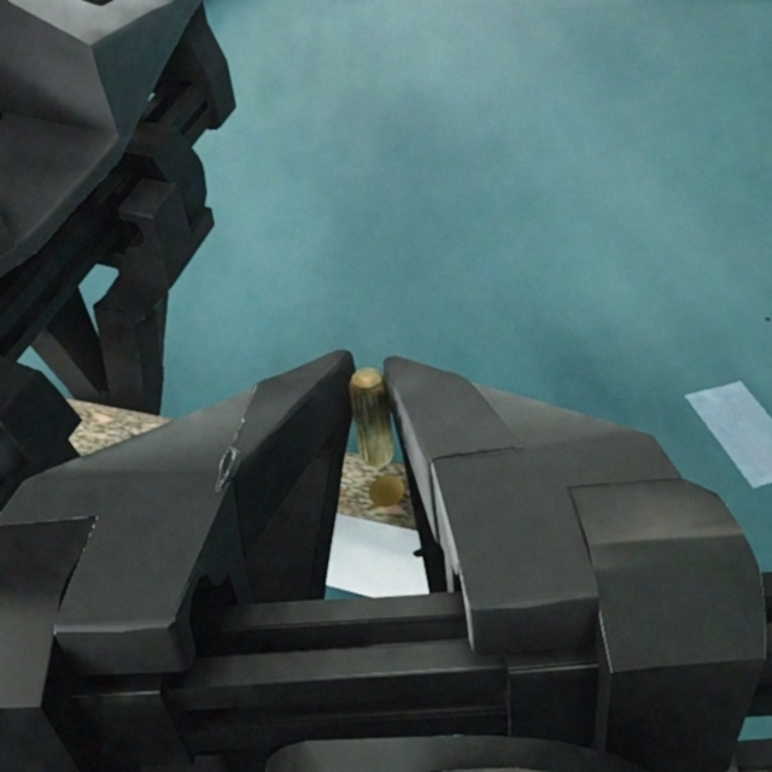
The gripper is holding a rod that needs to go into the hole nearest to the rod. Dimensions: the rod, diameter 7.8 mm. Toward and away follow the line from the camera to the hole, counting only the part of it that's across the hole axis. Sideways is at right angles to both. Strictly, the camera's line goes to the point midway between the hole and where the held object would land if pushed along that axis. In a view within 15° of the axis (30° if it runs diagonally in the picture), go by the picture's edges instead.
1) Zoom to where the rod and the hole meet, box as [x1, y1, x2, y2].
[260, 330, 480, 550]
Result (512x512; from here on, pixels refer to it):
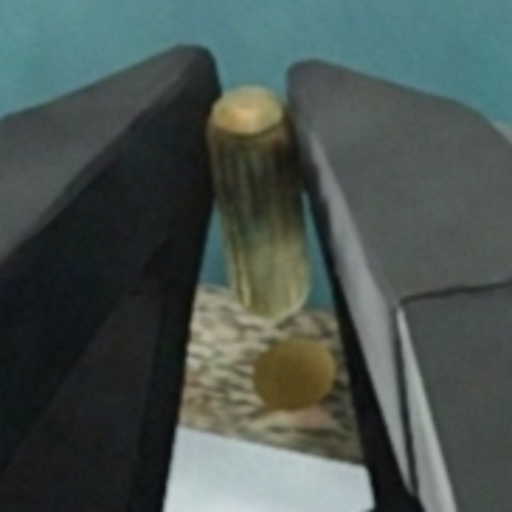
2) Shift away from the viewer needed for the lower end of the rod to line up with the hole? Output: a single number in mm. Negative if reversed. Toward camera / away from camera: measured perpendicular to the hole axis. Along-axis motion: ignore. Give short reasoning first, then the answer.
Lower end at (272, 297), hole at (293, 374)
Gap along the axis ≈ 3.9 mm
Pushed straight in, it lands at (281, 317)
Its miss has a component of 56.6 px away from the viewer
Scale that way ≈ 8.78 px/mm
Offset = 56.6 / 8.78 = 6.4 mm
Answer: -6.4
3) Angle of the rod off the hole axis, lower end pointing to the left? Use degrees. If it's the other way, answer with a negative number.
10
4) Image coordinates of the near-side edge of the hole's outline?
(307, 408)
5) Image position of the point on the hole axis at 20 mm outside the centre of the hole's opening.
(243, 261)
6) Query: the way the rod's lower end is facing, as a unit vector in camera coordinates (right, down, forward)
[0.08, 0.72, 0.68]
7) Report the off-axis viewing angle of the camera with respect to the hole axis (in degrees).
32
